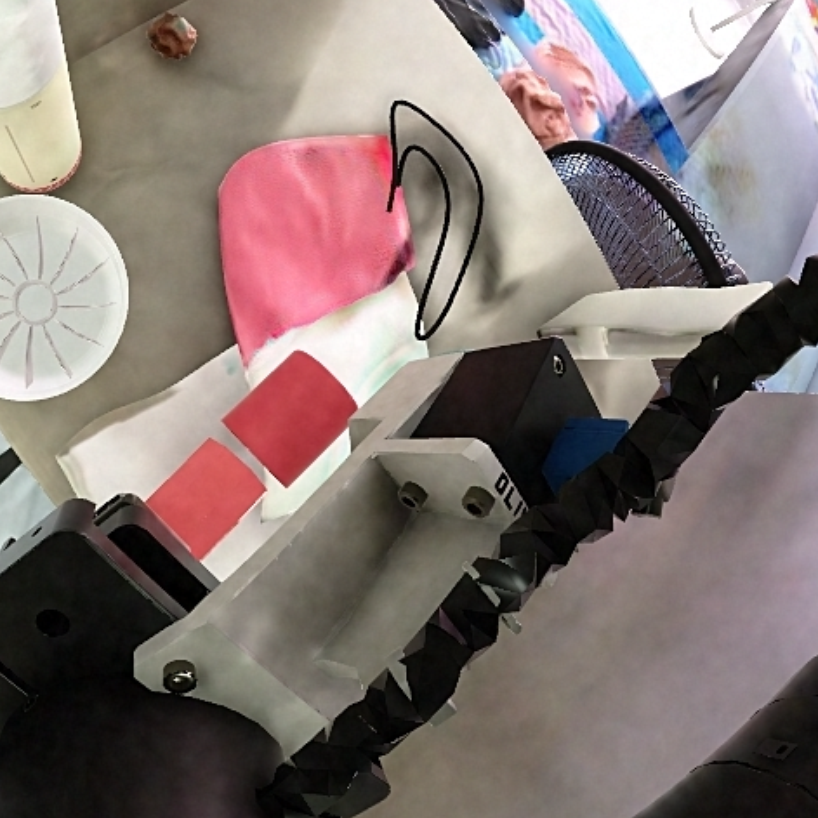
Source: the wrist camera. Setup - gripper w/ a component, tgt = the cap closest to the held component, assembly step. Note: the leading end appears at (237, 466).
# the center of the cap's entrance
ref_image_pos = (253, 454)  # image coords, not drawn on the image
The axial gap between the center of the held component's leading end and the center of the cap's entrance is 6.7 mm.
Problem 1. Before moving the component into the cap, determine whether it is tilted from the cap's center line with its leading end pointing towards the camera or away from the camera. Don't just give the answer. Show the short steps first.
If it were straight, the component would be seen about 92° from end-on
It's seen about 80° from end-on
Its tail end leans 92 - 80 = 12° towards the camera, so its leading end points away from the camera
Final answer: away
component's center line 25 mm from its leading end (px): (186, 519)
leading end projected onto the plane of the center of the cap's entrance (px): (252, 453)
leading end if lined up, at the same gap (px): (239, 467)
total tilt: 11°
